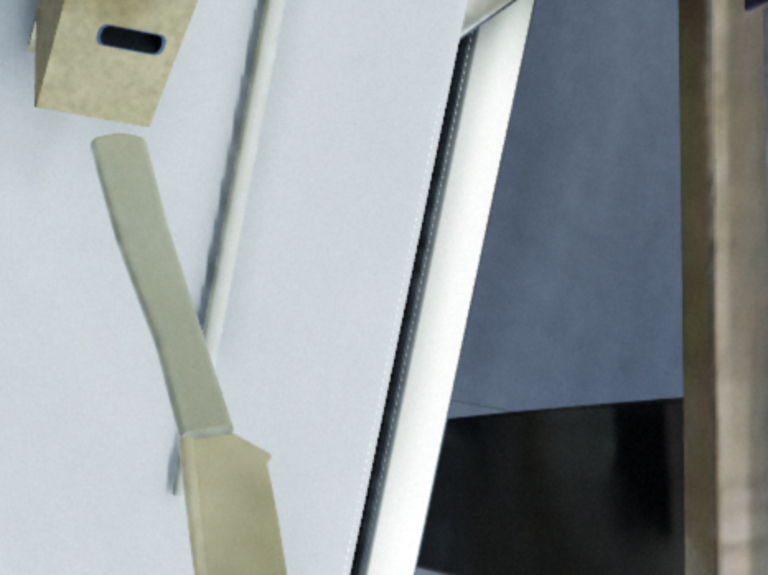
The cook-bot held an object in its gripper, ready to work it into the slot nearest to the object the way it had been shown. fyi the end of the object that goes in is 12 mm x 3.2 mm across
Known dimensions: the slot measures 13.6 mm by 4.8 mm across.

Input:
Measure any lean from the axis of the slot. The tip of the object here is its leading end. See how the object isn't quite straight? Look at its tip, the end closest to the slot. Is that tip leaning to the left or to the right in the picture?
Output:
Left
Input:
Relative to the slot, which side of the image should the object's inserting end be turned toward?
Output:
Right
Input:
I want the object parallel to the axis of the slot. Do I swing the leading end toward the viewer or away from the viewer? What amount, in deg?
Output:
Toward, 7°
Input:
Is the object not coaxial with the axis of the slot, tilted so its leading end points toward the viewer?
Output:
No
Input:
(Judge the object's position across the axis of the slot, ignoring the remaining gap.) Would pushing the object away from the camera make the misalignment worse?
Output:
Yes
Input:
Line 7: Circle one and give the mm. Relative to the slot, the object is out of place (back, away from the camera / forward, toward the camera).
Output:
Back, away from the camera, 2.4 mm
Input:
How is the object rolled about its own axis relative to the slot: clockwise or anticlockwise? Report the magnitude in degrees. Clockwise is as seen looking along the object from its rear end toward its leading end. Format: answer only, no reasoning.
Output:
Anticlockwise, 8°
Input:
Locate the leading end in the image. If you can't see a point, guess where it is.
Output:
(116, 137)
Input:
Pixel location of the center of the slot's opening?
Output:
(131, 40)
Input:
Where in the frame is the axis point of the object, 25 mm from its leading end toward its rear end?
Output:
(134, 216)
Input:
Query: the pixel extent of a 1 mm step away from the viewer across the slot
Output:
4.0
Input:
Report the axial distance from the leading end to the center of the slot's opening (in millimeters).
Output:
25.4 mm
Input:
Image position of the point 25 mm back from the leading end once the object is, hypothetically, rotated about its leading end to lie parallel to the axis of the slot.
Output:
(118, 230)
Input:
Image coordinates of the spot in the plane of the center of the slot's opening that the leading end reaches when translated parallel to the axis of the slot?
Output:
(114, 50)
